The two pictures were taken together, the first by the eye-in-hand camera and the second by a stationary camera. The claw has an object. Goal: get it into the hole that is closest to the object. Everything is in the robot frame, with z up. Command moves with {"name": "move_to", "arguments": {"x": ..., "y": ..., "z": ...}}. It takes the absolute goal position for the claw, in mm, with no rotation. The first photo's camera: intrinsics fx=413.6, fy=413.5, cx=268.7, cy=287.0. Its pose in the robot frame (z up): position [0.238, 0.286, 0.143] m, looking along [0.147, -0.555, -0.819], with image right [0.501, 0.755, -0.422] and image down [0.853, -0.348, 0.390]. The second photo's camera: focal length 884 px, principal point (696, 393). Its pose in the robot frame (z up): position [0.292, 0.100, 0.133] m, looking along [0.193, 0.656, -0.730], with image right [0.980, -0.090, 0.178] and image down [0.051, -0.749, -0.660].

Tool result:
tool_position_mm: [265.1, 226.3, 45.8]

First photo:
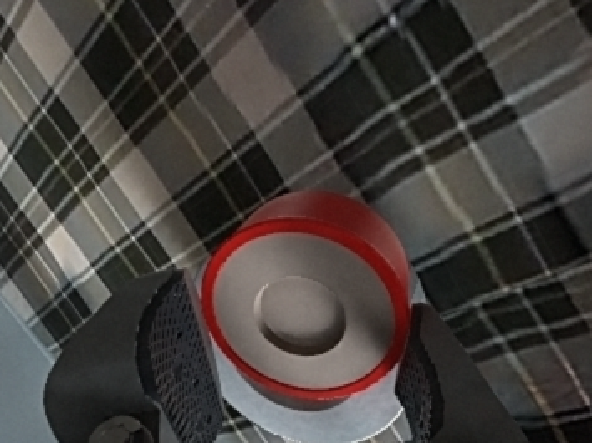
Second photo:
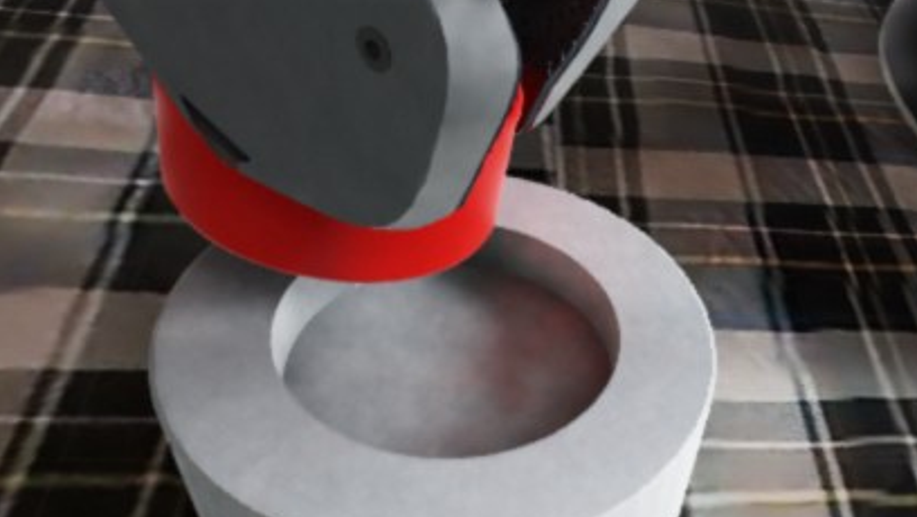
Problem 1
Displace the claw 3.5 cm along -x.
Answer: {"name": "move_to", "arguments": {"x": 230.1, "y": 226.3, "z": 45.8}}
